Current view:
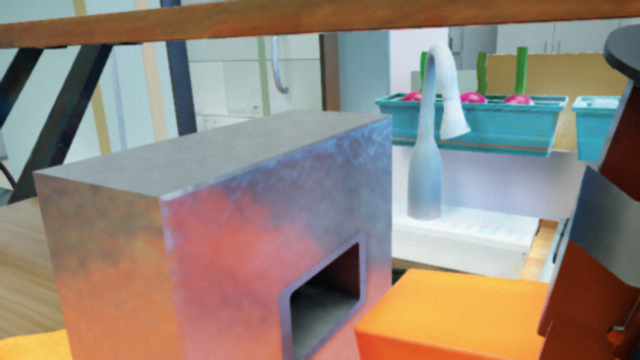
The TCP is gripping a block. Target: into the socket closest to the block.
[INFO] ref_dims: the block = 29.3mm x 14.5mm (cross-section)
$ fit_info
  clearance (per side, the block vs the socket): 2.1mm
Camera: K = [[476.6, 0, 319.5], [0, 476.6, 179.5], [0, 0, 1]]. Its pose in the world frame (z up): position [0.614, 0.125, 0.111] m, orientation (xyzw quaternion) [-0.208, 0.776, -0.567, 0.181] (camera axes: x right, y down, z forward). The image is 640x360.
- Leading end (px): (387, 320)
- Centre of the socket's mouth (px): (329, 297)
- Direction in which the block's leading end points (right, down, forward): [-0.80, 0.02, 0.60]
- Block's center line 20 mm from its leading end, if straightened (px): (470, 345)
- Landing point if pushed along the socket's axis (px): (331, 304)
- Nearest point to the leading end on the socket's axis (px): (385, 313)
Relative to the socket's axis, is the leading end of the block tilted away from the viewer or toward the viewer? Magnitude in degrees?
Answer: 8.1 deg away
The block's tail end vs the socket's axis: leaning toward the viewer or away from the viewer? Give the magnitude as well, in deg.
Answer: 8.1 deg toward
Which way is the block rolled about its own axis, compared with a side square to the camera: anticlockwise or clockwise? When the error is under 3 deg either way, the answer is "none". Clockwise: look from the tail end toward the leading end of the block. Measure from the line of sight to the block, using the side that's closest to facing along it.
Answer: Anticlockwise
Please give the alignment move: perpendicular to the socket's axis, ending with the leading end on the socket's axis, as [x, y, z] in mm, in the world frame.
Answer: [0.0, 0.9, 2.4]
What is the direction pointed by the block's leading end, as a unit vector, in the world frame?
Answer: [0.99, -0.06, -0.16]
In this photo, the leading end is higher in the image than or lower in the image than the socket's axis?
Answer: Lower
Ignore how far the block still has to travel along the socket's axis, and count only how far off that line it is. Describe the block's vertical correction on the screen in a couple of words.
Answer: Move it up
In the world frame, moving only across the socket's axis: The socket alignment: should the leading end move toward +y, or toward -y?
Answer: +y
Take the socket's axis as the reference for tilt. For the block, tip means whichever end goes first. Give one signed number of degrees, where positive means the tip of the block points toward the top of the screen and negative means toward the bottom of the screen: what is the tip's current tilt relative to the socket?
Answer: -5.3
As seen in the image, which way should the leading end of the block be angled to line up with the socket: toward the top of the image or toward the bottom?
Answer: top
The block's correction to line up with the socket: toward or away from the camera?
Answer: Toward
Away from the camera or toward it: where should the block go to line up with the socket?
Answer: Toward it
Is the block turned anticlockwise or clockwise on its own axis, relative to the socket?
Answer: Anticlockwise
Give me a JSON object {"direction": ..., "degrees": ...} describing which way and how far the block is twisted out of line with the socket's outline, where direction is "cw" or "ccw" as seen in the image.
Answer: {"direction": "ccw", "degrees": 3.2}
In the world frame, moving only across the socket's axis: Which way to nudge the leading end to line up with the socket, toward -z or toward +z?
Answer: +z
